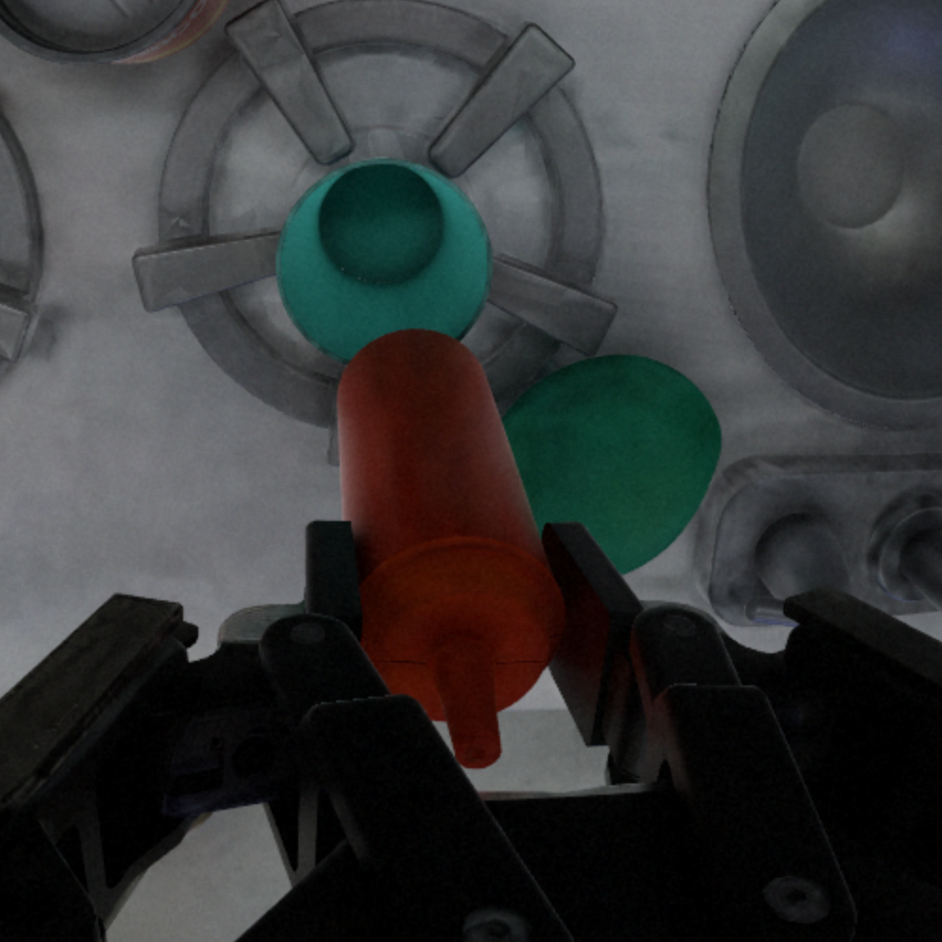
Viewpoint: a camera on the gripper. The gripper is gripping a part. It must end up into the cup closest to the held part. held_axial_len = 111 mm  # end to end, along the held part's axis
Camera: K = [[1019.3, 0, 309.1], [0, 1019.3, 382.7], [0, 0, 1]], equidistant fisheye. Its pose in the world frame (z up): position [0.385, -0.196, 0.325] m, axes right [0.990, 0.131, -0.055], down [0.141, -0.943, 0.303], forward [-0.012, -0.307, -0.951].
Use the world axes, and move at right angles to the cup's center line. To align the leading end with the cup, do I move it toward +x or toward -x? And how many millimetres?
-x, 10.9 mm
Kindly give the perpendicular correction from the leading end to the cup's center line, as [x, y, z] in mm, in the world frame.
[-10.9, 28.4, 0.0]
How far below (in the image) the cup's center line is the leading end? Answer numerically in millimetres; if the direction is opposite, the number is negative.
29.6
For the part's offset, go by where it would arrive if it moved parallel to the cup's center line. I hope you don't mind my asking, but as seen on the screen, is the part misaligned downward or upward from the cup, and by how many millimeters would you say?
Downward, 29.6 mm
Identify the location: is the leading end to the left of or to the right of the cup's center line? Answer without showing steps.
right
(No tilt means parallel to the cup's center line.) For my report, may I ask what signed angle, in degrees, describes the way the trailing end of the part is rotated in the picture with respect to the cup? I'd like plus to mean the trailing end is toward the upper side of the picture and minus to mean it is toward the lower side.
-7°
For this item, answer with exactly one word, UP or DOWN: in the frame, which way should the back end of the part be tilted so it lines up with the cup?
UP
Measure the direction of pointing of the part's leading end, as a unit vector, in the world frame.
[-0.06, 0.12, -0.99]
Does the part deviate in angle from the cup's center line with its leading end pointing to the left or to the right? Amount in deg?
left, 3 degrees
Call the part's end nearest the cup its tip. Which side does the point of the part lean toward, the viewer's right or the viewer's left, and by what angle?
The viewer's left, 3°
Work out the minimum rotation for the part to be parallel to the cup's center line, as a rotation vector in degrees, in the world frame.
[-7, -4, 0]
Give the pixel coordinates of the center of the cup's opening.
(384, 267)
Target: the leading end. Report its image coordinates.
(413, 397)
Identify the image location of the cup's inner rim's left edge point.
(280, 266)
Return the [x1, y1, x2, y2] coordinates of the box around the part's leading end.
[337, 327, 487, 464]
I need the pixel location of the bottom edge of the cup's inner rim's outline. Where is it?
(382, 367)
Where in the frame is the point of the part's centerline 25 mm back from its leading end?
(423, 450)
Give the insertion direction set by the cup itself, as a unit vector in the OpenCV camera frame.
[0.05, -0.30, 0.95]
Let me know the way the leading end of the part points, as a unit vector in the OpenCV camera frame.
[0.01, -0.42, 0.91]
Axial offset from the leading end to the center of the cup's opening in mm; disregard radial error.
Can't tell exactly from nearly end-on: about 0 to 22 mm. A side view would settle it.
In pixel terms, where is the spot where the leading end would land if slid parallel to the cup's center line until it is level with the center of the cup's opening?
(412, 394)
